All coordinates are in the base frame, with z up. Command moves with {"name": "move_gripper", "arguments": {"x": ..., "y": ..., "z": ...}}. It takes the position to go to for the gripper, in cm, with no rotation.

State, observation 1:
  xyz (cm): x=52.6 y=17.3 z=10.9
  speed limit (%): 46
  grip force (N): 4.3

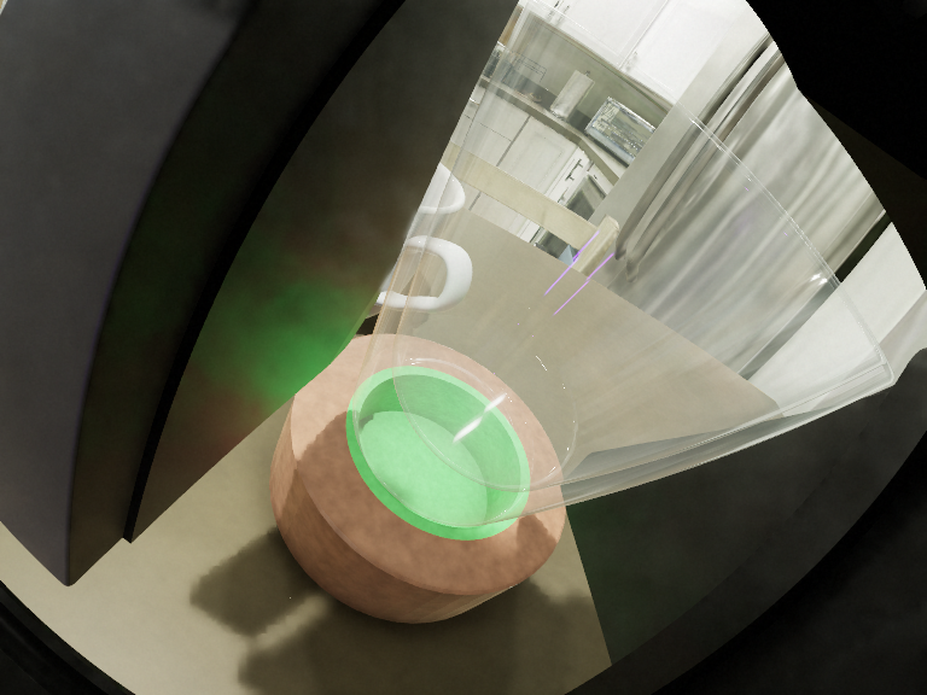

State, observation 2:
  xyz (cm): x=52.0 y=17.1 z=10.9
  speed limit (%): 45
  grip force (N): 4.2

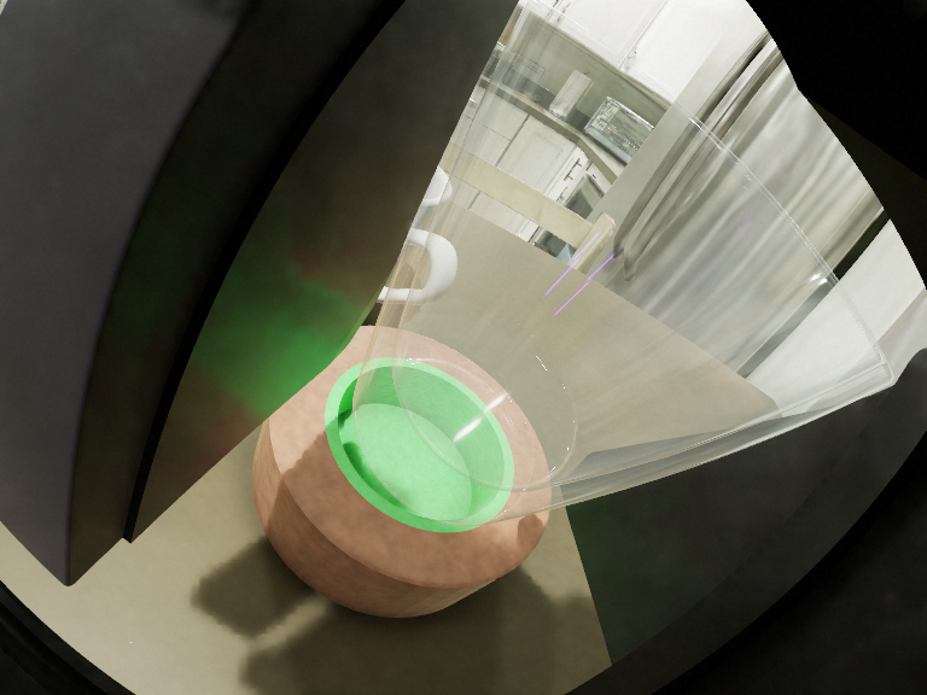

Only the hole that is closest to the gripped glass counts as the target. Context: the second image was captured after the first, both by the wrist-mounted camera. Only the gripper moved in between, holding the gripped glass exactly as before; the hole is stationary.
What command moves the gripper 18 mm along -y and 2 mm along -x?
{"name": "move_gripper", "arguments": {"x": 51.8, "y": 15.3, "z": 10.9}}
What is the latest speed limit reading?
45%
